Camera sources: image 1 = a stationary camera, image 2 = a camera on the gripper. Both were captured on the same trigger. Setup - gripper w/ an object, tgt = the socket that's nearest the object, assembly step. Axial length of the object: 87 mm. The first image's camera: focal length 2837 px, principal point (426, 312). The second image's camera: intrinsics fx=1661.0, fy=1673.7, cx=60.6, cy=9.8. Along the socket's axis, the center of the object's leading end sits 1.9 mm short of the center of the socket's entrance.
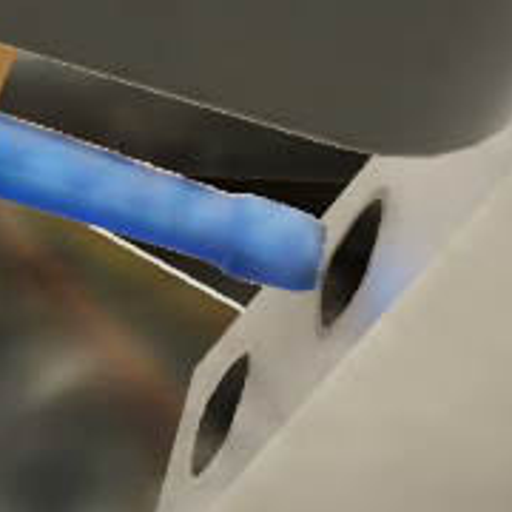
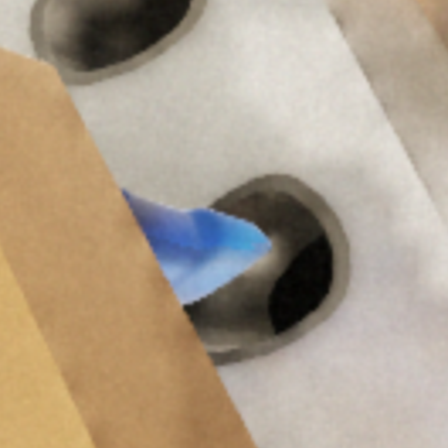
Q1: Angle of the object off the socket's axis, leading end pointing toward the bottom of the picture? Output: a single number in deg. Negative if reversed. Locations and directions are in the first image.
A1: -10.8

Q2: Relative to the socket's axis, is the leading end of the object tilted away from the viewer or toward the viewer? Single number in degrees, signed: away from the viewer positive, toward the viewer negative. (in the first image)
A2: +2.0

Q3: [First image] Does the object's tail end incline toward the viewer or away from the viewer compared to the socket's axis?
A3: toward
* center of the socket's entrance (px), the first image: (349, 265)
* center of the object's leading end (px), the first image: (326, 260)
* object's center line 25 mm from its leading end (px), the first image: (38, 172)
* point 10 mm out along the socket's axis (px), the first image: (244, 209)
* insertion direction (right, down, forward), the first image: [0.85, 0.45, 0.28]
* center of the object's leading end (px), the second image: (231, 268)
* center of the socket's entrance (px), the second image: (246, 273)
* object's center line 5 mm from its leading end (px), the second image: (193, 260)
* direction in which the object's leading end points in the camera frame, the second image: [0.60, 0.22, 0.77]
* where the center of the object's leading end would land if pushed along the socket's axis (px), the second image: (240, 270)
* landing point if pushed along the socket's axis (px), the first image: (346, 270)

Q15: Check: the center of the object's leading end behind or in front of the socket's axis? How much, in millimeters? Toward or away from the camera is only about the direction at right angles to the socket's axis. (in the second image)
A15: 0 mm

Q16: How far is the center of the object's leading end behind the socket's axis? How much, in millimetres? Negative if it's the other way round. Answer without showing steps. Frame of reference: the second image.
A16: 0
